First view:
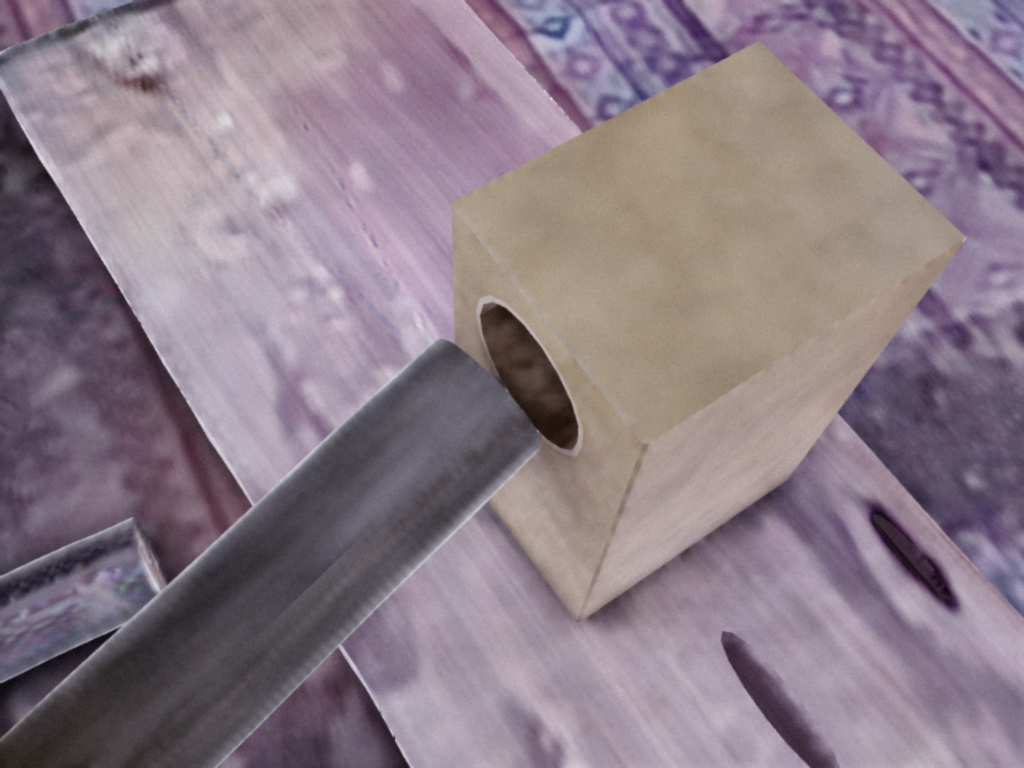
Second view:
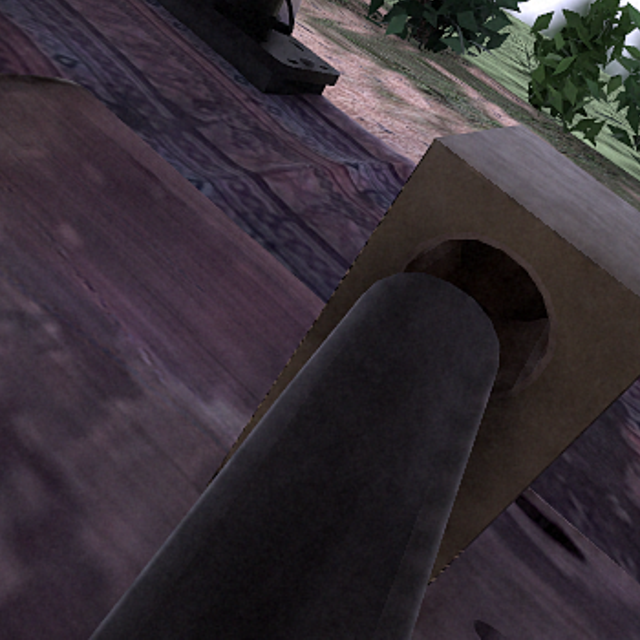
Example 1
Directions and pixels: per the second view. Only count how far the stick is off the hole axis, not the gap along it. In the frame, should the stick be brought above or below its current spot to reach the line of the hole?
Above

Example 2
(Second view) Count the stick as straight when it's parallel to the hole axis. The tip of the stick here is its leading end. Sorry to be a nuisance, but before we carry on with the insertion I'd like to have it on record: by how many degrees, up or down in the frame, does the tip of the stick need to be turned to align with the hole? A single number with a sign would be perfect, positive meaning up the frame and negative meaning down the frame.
-12°

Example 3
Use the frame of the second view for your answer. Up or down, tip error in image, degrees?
Up 12°

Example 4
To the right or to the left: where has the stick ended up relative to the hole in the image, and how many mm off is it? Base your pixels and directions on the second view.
To the left, 5.3 mm

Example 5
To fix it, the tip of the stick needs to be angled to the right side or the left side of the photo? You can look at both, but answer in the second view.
It needs to be angled to the right side.

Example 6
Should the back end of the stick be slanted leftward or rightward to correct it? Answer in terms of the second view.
It should be slanted leftward.

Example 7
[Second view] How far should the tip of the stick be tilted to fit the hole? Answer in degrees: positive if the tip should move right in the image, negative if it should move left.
+4°
